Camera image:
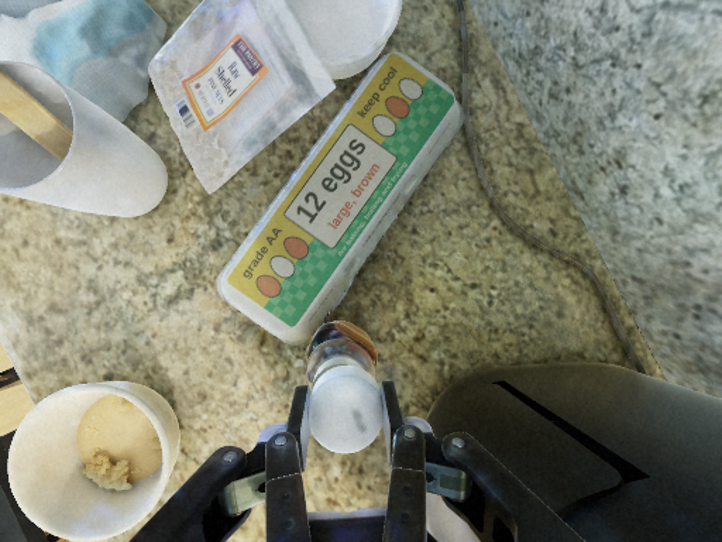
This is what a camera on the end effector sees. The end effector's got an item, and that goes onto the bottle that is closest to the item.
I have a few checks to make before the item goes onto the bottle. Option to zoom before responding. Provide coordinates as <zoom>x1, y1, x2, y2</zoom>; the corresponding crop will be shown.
<zoom>280, 320, 430, 470</zoom>
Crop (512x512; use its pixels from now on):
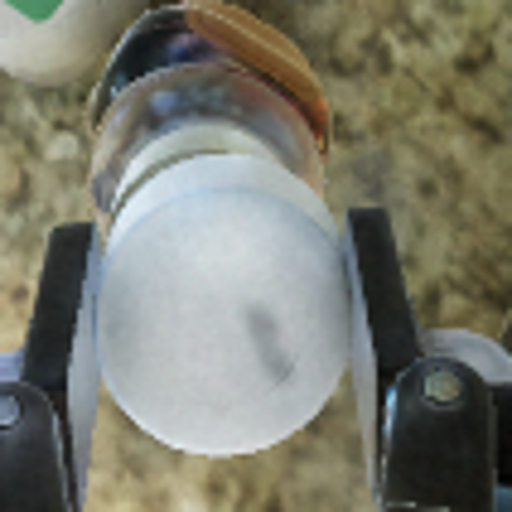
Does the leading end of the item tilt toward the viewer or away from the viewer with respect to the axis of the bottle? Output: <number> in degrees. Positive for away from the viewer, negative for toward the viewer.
4
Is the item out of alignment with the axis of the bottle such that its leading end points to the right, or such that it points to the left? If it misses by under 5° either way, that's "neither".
neither
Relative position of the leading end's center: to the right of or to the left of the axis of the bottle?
right
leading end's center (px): [225, 279]
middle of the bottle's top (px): [202, 248]
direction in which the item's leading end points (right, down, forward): [-0.03, 0.09, 1.00]
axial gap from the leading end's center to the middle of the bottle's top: 14.6 mm
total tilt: 4°
